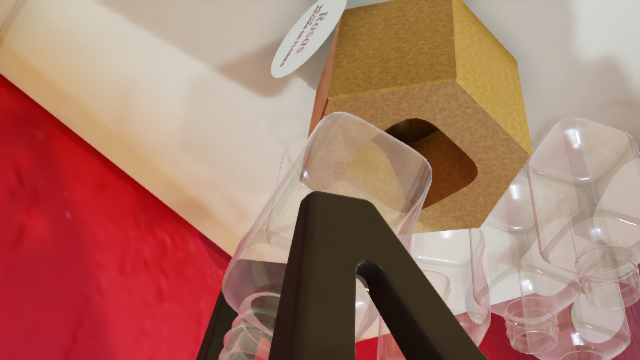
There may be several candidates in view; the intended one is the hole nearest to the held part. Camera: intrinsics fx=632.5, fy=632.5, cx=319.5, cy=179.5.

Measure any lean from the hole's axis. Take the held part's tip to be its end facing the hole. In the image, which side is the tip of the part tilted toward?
Right
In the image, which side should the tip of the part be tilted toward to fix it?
Left
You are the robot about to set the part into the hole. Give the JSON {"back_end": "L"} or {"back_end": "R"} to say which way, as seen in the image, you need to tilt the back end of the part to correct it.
{"back_end": "R"}
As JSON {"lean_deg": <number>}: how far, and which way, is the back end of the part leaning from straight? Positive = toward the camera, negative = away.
{"lean_deg": 6.3}
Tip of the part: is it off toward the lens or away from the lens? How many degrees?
Away from the lens, 6.3°
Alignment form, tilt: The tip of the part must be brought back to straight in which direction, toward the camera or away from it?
The tip must be brought back 6.3° toward the camera.
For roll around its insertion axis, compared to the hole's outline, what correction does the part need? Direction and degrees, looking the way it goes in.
Clockwise 23.3°
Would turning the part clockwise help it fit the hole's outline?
Yes.
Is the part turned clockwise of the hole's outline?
No.
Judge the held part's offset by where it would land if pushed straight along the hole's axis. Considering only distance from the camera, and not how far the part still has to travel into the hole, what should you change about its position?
Move it farther from the camera
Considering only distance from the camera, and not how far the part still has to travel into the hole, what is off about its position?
It is too close to the camera
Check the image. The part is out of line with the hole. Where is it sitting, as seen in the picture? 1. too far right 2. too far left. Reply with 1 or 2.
2
